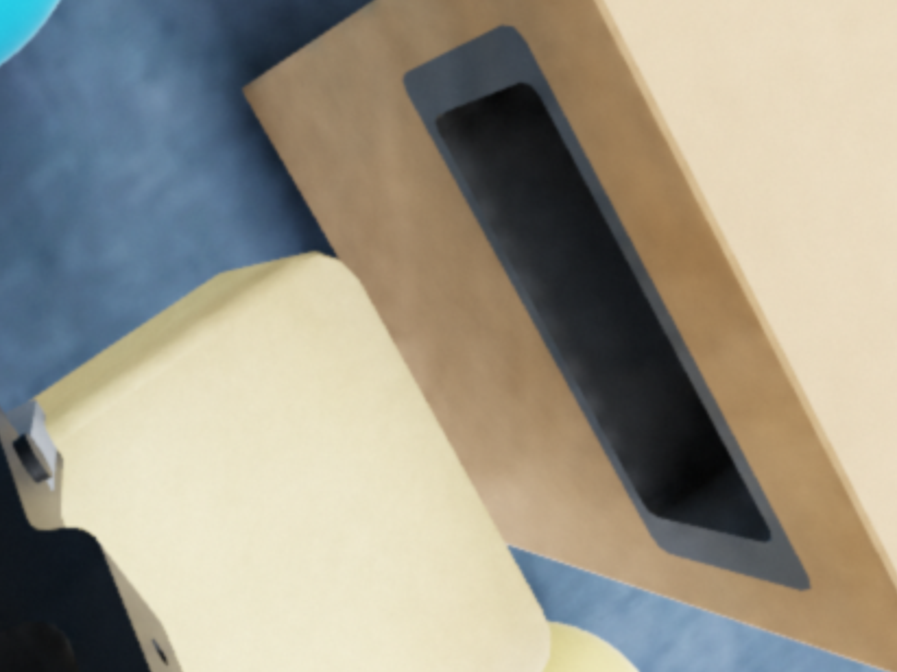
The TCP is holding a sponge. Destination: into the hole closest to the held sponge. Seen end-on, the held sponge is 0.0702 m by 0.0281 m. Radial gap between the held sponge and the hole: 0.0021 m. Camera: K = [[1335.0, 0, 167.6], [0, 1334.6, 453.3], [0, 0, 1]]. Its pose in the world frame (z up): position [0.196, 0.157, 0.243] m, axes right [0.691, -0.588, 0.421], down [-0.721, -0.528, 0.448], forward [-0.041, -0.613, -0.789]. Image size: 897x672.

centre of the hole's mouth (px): (596, 322)
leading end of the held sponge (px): (407, 448)
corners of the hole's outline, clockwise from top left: (430, 117), (530, 78), (778, 545), (649, 515)
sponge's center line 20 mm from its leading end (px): (304, 526)
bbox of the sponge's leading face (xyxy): [260, 250, 563, 637]
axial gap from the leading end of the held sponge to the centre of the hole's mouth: 34 mm
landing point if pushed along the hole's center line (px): (589, 324)

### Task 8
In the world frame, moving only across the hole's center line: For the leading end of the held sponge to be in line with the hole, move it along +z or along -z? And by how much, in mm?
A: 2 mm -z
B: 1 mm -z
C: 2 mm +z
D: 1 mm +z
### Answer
C

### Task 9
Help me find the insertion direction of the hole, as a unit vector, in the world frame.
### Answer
[0.96, -0.28, 0.00]

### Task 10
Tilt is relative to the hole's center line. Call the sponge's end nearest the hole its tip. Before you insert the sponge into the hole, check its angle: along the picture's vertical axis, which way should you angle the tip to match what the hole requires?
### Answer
Down

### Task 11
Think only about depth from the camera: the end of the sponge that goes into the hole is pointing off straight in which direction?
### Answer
Away from the camera

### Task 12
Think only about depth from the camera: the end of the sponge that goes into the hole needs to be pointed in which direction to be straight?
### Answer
Toward the camera

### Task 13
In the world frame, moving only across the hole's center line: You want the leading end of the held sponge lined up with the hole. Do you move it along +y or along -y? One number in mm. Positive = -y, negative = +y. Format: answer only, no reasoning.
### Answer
-1

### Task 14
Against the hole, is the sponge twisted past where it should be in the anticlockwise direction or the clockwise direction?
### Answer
clockwise

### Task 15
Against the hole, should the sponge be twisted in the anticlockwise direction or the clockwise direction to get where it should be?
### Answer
anticlockwise

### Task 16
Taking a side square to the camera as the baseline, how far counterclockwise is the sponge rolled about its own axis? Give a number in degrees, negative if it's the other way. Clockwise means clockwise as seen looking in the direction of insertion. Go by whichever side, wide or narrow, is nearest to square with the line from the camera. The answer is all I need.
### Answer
-20
